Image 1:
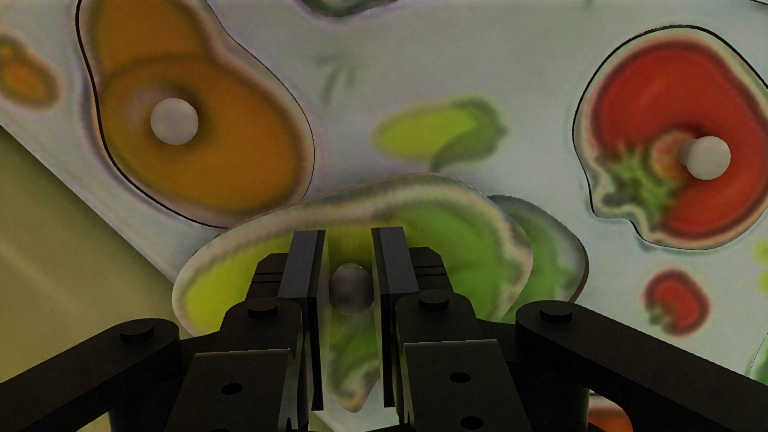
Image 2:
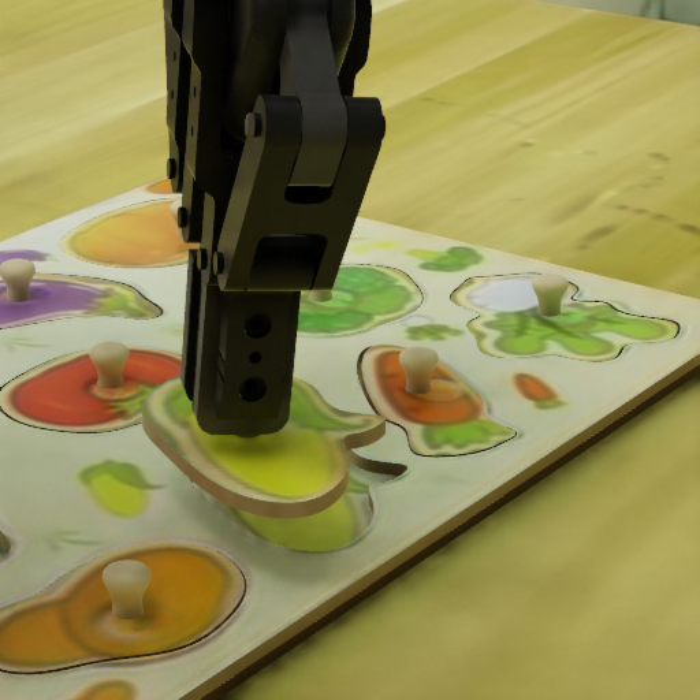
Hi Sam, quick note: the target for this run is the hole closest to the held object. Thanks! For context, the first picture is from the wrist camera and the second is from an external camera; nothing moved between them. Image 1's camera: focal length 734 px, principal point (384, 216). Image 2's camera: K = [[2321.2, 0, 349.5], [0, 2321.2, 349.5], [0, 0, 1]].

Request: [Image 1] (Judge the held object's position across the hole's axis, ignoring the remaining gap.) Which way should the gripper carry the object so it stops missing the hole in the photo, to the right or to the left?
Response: It should carry it to the right.
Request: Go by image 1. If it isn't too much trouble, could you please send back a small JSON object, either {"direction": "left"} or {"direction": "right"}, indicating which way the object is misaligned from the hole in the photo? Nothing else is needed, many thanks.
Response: {"direction": "left"}
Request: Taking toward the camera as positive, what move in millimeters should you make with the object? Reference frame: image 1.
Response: -15.3 mm
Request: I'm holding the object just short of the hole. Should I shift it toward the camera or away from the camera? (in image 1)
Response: I should shift it away from the camera.
